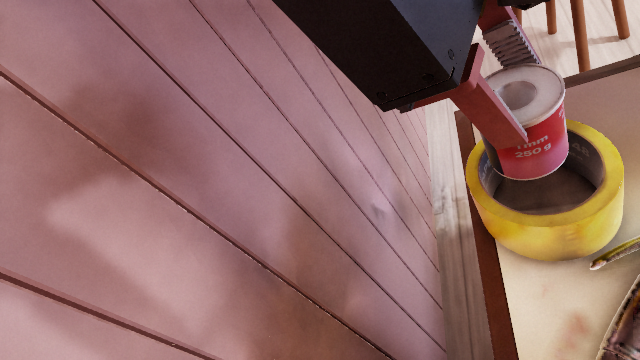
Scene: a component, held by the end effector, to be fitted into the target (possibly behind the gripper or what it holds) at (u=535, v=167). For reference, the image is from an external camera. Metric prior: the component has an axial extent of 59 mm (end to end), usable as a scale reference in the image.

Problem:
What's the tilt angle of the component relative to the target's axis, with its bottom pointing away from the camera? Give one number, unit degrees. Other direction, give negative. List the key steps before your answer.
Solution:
If it were straight, the component would be seen about 40° from end-on
It's seen about 39° from end-on
Its upper end leans 40 - 39 = 1° toward the camera, so its bottom points away from the camera
Answer: 1

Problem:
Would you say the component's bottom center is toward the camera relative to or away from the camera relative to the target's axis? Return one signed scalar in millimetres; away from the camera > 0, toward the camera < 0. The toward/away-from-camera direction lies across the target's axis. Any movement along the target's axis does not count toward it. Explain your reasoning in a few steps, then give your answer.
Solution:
Bottom at (527, 151), target at (535, 167)
Gap along the axis ≈ 7.4 mm
Pushed straight in, it lands at (528, 157)
Its miss has a component of 11.0 px away from the camera
Scale that way ≈ 1.07 px/mm
Offset = 11.0 / 1.07 = 10.3 mm
Answer: 10.3

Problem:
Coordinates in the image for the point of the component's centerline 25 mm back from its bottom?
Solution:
(521, 129)

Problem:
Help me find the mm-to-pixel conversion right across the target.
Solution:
1.6

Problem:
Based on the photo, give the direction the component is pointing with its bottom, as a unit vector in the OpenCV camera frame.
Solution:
[0.50, 0.56, 0.66]

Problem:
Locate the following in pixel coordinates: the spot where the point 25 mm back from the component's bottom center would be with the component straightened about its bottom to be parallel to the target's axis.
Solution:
(521, 128)
